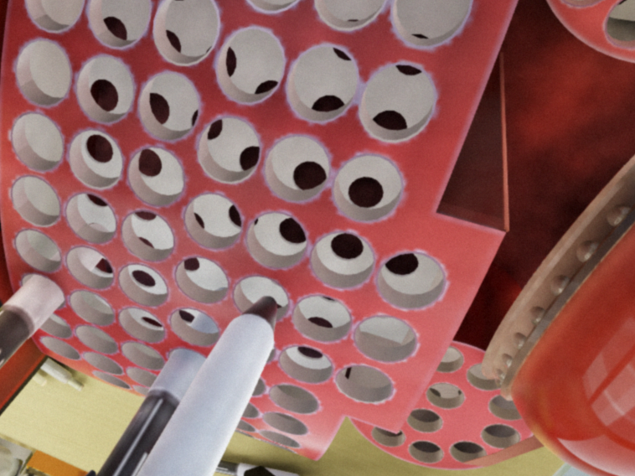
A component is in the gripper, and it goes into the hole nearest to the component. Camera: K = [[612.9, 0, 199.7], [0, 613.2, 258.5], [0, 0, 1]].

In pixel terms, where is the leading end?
(269, 300)
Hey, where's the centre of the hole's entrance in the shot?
(260, 299)
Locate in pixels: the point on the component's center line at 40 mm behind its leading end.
(201, 426)
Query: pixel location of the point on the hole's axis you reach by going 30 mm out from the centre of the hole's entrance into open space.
(218, 392)
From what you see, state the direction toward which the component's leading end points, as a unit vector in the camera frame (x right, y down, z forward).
[0.38, -0.50, 0.78]
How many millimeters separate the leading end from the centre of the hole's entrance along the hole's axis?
2.2 mm
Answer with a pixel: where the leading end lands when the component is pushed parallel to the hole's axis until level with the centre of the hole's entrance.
(272, 294)
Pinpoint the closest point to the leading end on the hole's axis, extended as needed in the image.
(257, 304)
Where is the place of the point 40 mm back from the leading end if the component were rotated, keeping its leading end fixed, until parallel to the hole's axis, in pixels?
(210, 438)
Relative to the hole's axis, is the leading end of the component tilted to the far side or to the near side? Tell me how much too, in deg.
Far side, 2.4 deg
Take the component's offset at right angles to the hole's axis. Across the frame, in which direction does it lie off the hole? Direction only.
right
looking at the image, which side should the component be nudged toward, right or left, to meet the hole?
left
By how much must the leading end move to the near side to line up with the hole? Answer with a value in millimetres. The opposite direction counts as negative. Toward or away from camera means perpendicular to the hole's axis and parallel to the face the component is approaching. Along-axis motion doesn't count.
-2.7
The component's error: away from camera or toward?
Toward the camera.
